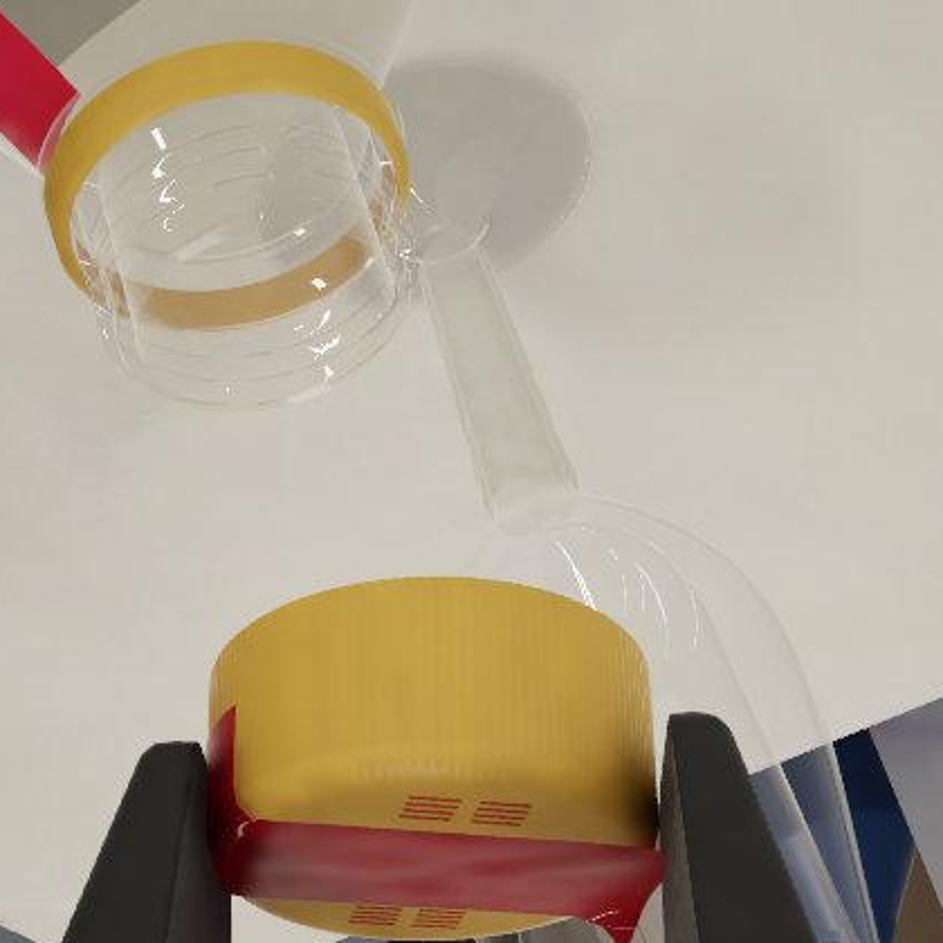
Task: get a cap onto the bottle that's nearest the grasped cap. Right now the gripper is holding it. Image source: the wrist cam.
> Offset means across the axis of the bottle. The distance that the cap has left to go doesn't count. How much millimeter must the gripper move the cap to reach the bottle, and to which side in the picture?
4.0 mm to the left
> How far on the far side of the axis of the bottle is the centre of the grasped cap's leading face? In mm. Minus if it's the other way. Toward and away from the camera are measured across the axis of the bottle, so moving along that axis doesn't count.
-11.0
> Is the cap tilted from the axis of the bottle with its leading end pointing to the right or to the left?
right
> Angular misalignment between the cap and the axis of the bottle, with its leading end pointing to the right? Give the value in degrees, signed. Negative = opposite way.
14
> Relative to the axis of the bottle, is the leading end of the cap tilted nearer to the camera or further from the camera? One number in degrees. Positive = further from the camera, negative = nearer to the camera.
3
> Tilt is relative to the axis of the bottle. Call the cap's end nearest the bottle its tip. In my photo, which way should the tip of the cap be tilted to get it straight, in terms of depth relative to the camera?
Toward the camera
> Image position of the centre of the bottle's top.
[268, 321]
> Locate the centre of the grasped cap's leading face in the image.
[431, 691]
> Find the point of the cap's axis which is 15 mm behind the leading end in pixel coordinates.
[435, 897]
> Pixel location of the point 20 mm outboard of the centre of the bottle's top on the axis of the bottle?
[324, 520]
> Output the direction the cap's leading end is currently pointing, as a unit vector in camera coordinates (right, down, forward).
[-0.04, -0.87, 0.49]
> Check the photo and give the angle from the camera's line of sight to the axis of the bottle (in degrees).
52 deg
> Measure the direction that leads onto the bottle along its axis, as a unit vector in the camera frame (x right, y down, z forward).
[-0.28, -0.85, 0.45]
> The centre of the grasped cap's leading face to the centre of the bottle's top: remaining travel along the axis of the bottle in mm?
42.2 mm
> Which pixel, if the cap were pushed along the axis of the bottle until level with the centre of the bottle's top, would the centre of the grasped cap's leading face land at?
[291, 223]
